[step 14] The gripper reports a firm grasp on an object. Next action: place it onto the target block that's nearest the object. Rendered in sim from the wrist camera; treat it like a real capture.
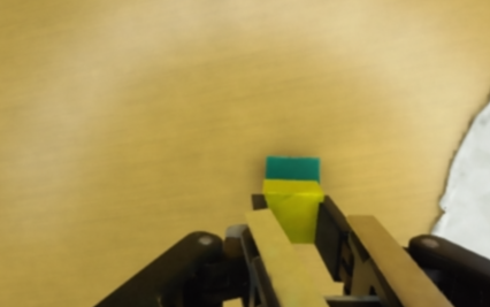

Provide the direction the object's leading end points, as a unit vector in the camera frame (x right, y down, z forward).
[0.04, -0.36, 0.93]
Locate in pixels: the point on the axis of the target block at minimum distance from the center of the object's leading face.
[293, 183]
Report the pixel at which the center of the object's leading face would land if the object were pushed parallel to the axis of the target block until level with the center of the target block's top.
[287, 200]
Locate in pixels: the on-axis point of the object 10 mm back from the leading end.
[291, 214]
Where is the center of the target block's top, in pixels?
[292, 182]
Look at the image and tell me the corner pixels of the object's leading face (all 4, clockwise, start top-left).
[263, 178], [317, 180], [311, 228], [260, 226]
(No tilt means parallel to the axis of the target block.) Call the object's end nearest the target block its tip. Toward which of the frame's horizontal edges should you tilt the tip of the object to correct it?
Toward the bottom edge
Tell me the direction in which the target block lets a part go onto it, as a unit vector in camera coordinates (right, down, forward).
[0.18, 0.03, 0.98]
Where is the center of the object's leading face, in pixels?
[287, 204]
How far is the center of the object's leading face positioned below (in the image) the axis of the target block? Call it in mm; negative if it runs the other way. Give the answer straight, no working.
+10
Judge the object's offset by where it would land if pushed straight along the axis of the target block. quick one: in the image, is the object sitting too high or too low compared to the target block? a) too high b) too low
b
